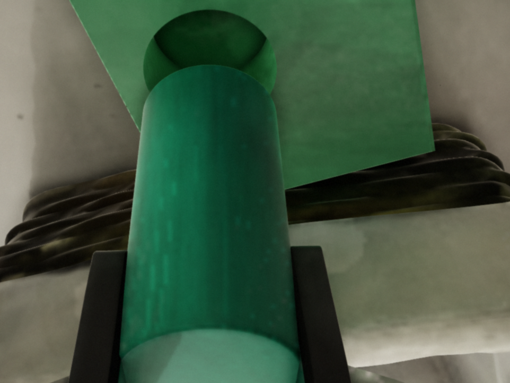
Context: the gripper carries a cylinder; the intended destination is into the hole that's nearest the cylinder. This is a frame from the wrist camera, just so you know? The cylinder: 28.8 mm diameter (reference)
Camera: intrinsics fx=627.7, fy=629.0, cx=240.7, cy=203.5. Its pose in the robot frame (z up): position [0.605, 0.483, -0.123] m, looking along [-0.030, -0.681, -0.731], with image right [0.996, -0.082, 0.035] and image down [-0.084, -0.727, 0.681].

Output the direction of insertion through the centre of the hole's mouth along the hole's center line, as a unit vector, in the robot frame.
[0.00, 0.00, -1.00]

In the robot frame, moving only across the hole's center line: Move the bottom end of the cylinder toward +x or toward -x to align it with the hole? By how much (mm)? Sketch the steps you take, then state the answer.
Move to the right ≈ 0.1 mm, along [0.99, -0.12, 0.00]
Move further from the camera ≈ -4.6 mm, along [-0.12, -0.99, 0.00]
x: 0.1 × 0.99 + -4.6 × -0.12 = 0.7 mm
=> +x, 0.7 mm

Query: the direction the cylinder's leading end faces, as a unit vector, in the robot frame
[0.01, 0.09, -1.00]

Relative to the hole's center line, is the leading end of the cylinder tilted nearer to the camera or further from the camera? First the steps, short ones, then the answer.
If it were straight, the cylinder would be seen about 35° from end-on
It's seen about 40° from end-on
Its back end leans 40 - 35 = 5° further from the camera, so its leading end points nearer to the camera
=> Nearer

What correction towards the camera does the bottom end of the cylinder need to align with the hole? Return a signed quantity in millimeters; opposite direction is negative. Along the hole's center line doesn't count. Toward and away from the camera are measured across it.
+4.6
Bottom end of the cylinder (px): [209, 118]
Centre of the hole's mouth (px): [210, 72]
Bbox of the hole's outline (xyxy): [143, 9, 276, 126]
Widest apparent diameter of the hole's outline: 133 px
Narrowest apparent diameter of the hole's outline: 116 px
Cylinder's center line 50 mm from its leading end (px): [209, 319]
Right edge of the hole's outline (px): [276, 73]
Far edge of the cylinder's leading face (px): [209, 166]
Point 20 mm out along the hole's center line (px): [210, 124]
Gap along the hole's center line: 11.4 mm
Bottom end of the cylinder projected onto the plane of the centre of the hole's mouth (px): [210, 89]
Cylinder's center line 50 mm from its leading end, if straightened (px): [209, 303]
